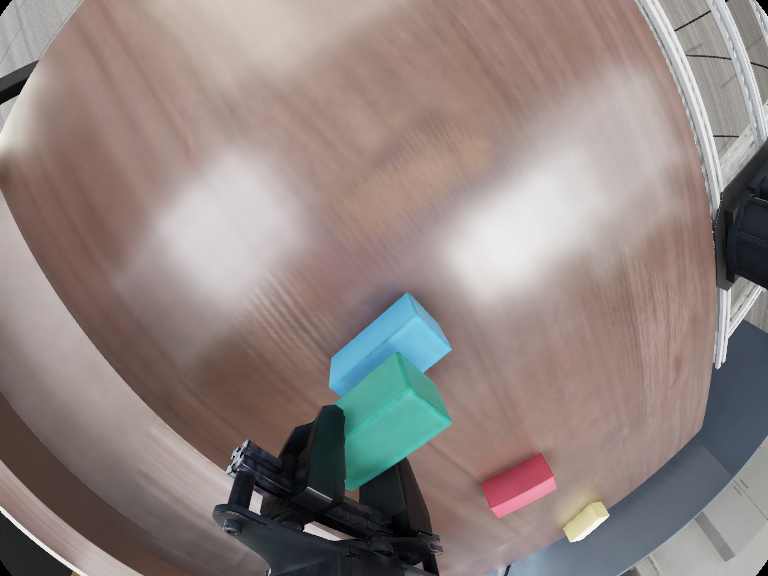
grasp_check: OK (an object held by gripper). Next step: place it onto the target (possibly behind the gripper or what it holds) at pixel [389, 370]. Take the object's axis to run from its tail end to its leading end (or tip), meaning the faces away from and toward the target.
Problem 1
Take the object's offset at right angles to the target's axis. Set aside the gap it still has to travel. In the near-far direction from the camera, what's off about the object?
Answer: It's too far from the camera.
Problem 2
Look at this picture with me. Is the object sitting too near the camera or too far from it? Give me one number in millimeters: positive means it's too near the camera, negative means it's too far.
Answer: -10.4 mm
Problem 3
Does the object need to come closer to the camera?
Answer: Yes.
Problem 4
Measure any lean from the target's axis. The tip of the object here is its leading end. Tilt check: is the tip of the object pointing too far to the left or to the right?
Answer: left
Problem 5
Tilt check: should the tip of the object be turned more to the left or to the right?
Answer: right
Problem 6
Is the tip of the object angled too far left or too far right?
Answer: Too far left
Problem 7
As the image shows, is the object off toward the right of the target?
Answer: No
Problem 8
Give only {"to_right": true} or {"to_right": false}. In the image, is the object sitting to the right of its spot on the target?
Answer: {"to_right": false}
